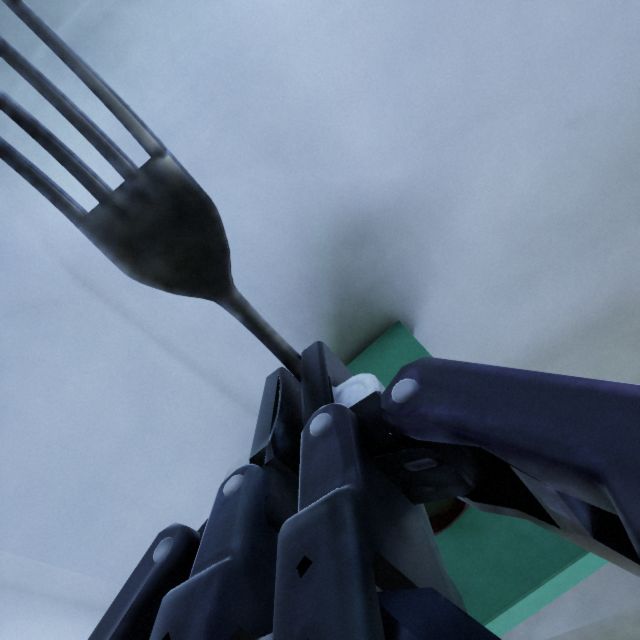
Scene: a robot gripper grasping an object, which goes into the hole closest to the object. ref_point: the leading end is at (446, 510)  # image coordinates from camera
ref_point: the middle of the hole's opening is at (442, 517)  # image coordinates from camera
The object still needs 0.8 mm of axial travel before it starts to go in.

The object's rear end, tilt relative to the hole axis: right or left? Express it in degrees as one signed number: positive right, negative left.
2

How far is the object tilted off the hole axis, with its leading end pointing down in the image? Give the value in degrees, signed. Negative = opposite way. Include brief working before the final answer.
Leading end at (446, 510)
50 mm back along its center line: (384, 450)
If it were straight, that would be at (381, 467)
The difference has a component of 16.3 px up in the image
At about 2.64 px/mm, that's 16.3 / 2.64 = 6.2 mm
Its rear end leans asin(6.2 / 50) = 7° that way, so its leading end points down in the image
Answer: 7

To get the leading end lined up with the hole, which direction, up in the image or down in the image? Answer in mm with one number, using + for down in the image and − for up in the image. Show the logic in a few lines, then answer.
Leading end at (446, 510), hole at (442, 517)
Gap along the axis ≈ 0.8 mm
Pushed straight in, it lands at (447, 511)
Its miss has a component of 5.1 px up in the image
Scale that way ≈ 2.53 px/mm
Offset = 5.1 / 2.53 = 2.0 mm
Answer: 2.0
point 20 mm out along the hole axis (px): (419, 502)
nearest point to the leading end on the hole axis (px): (441, 517)
